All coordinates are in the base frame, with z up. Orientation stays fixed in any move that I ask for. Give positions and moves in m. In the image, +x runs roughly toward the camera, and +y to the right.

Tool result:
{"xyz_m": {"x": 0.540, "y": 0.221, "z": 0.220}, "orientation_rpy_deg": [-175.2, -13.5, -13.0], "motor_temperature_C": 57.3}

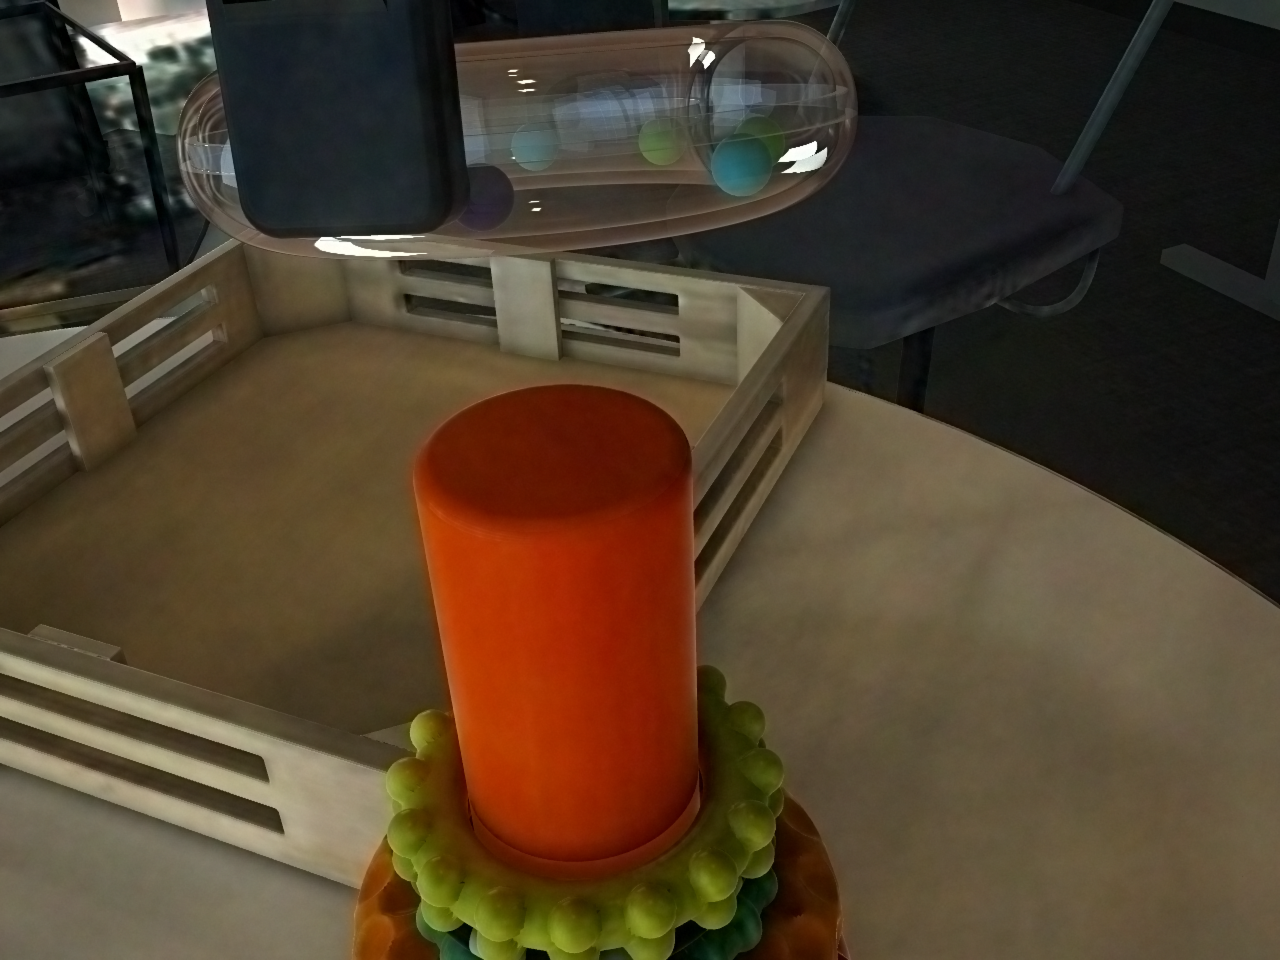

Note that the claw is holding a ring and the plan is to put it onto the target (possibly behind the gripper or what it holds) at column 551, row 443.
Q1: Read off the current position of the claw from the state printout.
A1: {"x": 0.540, "y": 0.221, "z": 0.220}
